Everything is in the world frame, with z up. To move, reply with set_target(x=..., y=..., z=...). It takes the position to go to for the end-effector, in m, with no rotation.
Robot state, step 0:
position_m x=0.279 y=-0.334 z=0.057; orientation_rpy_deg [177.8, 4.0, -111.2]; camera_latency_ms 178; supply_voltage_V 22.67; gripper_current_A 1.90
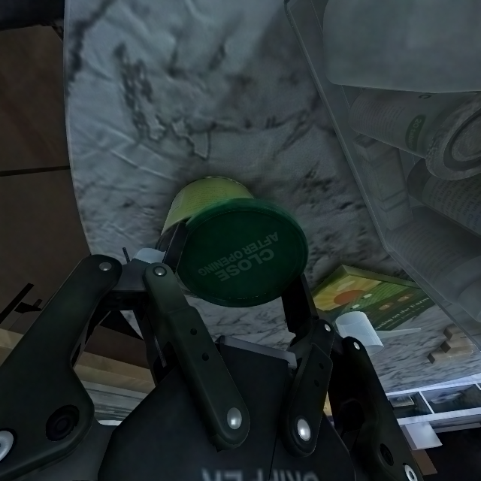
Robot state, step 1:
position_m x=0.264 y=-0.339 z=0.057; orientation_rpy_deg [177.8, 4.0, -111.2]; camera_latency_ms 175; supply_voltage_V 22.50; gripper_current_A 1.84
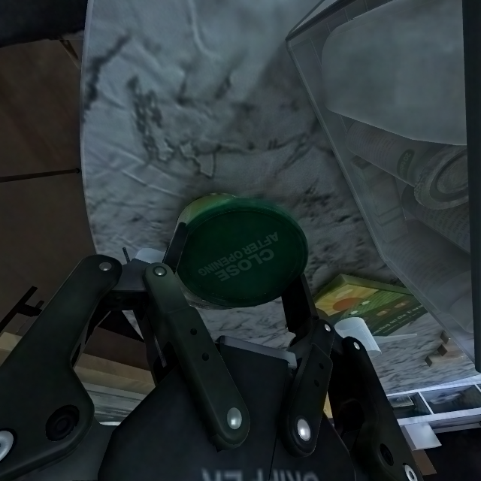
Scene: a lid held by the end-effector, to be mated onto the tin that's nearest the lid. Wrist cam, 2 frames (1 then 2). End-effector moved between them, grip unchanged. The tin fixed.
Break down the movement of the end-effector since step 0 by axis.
x=-0.015 y=-0.005 z=0.000
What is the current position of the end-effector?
x=0.264 y=-0.339 z=0.057
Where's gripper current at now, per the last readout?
1.84 A
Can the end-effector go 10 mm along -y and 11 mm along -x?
set_target(x=0.253, y=-0.349, z=0.057)
